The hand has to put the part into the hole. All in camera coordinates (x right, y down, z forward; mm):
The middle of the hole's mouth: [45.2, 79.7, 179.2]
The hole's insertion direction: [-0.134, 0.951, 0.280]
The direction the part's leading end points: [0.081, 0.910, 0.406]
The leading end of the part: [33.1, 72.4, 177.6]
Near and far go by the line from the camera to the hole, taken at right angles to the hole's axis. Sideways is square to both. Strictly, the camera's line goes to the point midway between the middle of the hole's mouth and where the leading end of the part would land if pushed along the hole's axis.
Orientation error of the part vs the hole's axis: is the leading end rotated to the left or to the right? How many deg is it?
Right, 8.8°
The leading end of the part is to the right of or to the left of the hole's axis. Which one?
Left
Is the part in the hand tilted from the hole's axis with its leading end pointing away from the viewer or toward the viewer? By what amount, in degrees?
Away, 11.6°
